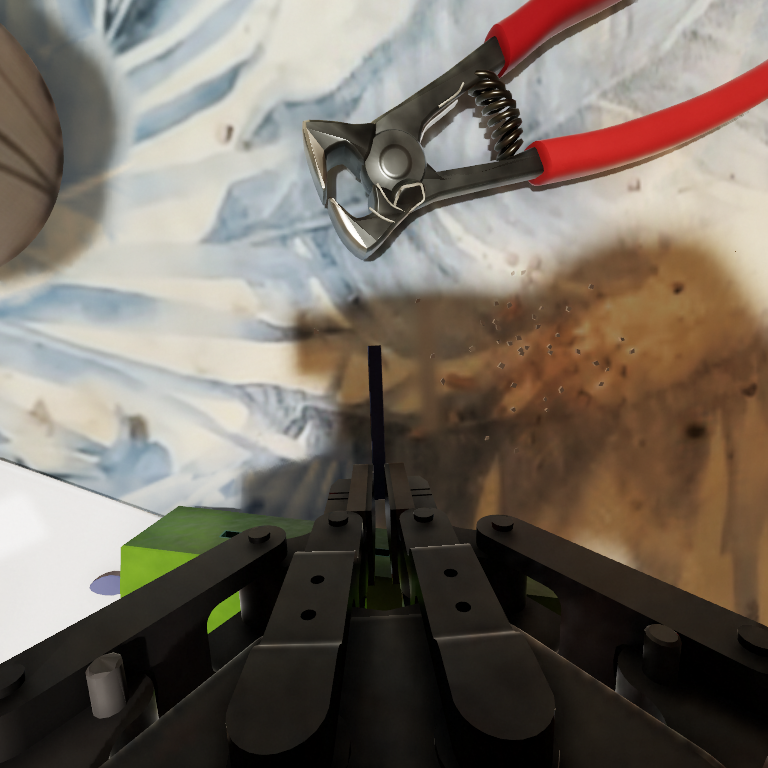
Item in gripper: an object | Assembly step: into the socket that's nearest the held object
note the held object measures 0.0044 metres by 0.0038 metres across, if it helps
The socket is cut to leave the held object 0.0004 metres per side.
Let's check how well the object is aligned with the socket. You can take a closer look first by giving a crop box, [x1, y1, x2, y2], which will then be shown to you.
[270, 400, 470, 600]
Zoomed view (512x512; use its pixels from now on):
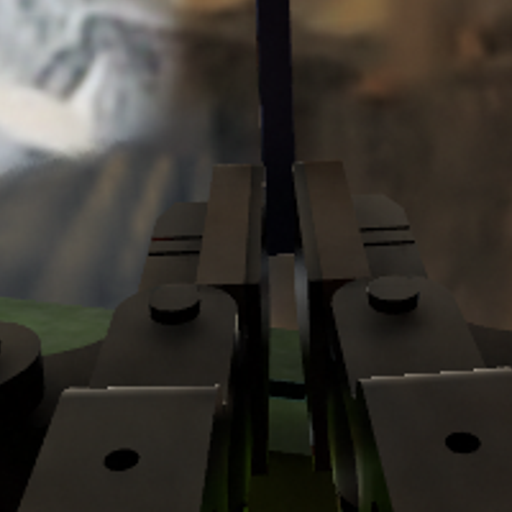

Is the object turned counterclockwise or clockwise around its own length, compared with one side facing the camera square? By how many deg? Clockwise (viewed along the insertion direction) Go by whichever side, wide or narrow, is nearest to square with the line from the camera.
Can't tell exactly from this view: somewhere between 7° clockwise and 29° counterclockwise. A closer look or another angle would help.

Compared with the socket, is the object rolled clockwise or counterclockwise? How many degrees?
Unclear from this view: somewhere between 13° clockwise and 23° counterclockwise. A closer look or another angle would help.

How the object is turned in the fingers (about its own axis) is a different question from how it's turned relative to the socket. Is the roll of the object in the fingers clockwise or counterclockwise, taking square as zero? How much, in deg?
Hard to tell from this view: probably between 3° clockwise and 34° counterclockwise. I'd look again from closer, or from another side.

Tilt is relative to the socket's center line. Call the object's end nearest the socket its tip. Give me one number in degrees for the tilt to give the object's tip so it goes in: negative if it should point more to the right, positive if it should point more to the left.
+6°

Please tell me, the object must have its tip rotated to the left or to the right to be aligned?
To the left.

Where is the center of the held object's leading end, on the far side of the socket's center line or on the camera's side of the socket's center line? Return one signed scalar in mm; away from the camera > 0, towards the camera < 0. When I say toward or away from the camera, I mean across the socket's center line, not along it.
-0.4

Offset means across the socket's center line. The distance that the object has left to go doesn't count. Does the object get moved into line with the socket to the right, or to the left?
right

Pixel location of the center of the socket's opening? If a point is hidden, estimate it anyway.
[286, 389]

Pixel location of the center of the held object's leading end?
[282, 251]

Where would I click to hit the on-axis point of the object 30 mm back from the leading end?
[273, 28]

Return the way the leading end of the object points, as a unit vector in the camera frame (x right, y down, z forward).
[0.04, 1.00, 0.07]

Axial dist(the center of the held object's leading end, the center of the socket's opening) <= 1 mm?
no

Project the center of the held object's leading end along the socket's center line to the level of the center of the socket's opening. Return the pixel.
[271, 390]

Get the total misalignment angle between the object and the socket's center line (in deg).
7°
